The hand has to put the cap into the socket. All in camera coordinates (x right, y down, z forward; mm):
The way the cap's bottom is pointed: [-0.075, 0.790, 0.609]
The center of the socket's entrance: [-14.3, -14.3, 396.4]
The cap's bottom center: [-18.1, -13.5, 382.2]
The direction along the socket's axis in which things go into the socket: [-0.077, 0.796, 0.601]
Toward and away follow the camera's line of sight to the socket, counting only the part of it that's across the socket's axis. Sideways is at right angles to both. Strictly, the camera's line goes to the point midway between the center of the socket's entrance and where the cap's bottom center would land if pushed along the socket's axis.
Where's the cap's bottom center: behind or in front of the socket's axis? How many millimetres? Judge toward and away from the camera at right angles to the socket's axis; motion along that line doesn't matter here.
11.8 mm in front

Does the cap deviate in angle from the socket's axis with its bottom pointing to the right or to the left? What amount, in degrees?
0°

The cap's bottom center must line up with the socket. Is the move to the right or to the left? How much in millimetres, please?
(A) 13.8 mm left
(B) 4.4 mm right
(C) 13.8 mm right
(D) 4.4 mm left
B
